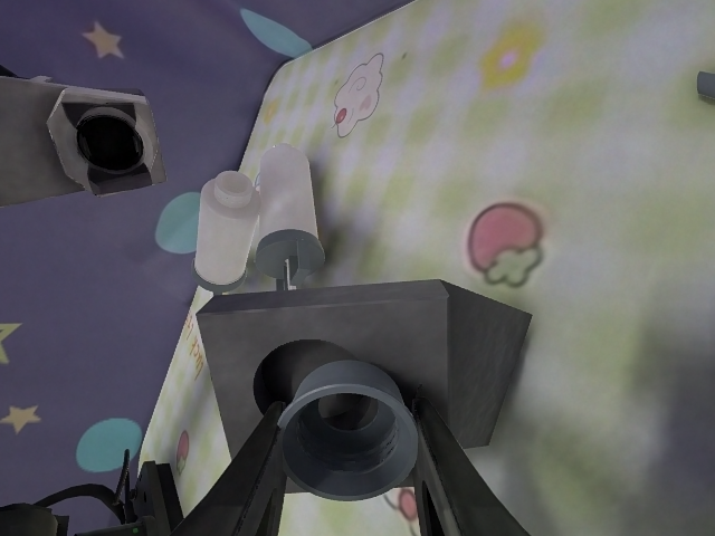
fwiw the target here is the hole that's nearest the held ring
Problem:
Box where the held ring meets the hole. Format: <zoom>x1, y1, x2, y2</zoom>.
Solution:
<zoom>200, 186, 550, 536</zoom>
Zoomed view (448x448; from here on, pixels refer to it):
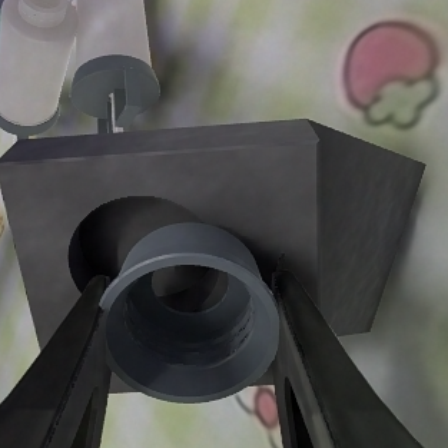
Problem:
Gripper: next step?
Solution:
Move the held ring 10.8 mm to the left and 2.1 mm nearer to the camera. Then push it straight in.
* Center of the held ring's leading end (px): [190, 280]
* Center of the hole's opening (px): [144, 263]
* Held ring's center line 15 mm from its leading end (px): [188, 333]
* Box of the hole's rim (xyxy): [68, 195, 220, 324]
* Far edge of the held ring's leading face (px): [182, 335]
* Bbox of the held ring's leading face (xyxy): [121, 220, 259, 335]
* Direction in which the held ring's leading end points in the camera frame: [0.00, -0.30, 0.95]
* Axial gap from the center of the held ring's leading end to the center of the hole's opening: 1.3 mm
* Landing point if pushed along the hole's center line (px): [190, 276]
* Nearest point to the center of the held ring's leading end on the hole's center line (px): [143, 267]
